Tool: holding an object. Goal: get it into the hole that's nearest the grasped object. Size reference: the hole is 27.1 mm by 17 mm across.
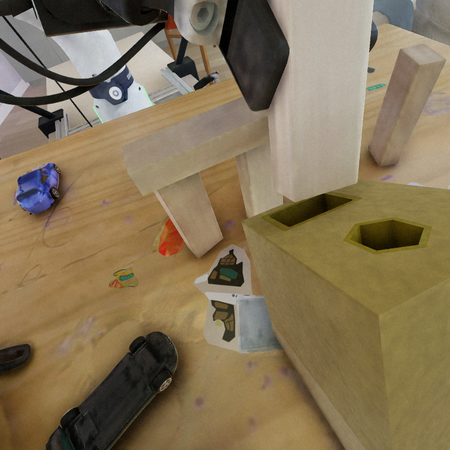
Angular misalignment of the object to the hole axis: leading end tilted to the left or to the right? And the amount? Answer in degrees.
9.1° left
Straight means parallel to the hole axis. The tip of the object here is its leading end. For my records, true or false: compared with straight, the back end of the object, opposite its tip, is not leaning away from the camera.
True
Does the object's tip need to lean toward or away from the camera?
It needs to lean toward the camera.
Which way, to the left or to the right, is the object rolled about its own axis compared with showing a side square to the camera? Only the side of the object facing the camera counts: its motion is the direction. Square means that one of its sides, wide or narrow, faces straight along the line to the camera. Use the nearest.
right
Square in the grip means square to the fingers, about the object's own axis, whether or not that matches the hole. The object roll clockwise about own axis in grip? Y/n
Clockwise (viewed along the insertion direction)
yes
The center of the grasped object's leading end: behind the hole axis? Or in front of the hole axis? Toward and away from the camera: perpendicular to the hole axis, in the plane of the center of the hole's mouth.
in front
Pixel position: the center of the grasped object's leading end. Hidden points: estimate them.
(313, 187)
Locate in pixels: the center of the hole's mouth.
(308, 208)
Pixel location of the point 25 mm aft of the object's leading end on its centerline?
(314, 111)
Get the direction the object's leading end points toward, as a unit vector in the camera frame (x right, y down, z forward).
[0.17, 0.86, 0.48]
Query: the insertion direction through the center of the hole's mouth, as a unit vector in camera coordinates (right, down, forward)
[0.29, 0.89, 0.34]
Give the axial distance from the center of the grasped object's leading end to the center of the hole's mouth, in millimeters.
8.8
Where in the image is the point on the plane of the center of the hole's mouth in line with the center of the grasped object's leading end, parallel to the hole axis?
(317, 209)
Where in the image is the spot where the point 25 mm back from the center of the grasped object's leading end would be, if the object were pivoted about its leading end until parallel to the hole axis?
(300, 113)
